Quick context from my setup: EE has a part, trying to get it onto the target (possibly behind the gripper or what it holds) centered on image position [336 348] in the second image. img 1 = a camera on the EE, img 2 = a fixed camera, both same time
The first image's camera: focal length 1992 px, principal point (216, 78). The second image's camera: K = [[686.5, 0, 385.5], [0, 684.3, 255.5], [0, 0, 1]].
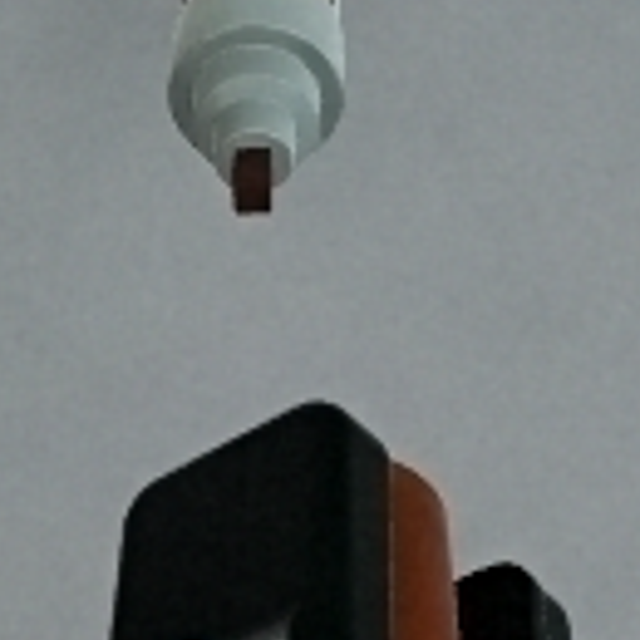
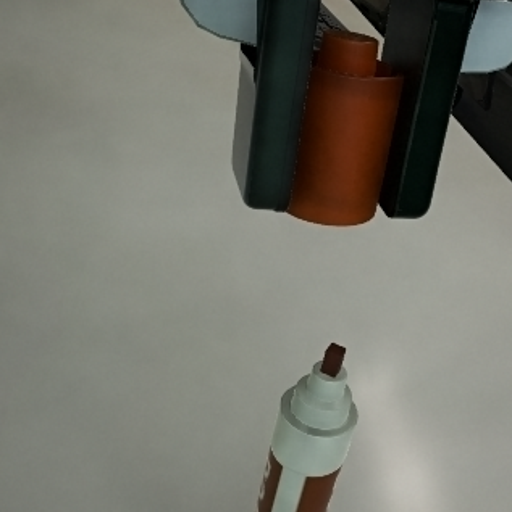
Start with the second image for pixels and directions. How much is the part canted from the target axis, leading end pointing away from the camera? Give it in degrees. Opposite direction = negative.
-3
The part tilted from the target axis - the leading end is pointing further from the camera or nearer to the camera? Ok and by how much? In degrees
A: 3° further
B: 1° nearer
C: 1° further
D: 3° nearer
D
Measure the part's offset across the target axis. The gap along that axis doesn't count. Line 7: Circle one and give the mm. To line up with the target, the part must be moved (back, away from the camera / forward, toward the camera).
Back, away from the camera, 4.9 mm
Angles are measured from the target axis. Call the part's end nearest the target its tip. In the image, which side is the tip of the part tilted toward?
Right
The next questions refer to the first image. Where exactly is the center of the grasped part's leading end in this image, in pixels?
(336, 520)
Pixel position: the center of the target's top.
(252, 200)
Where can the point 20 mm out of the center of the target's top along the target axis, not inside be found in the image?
(246, 340)
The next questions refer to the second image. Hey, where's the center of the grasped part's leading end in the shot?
(325, 205)
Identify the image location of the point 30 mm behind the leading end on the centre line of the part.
(351, 36)
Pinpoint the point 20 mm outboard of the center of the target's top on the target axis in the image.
(358, 269)
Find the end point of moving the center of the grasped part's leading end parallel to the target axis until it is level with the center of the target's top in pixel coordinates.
(290, 352)
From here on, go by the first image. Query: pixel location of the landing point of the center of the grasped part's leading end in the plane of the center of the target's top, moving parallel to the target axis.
(331, 260)
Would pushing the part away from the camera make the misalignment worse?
Yes
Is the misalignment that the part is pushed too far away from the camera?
Yes
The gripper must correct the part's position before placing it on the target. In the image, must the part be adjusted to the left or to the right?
To the left
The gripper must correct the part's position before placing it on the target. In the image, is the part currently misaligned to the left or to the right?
To the right
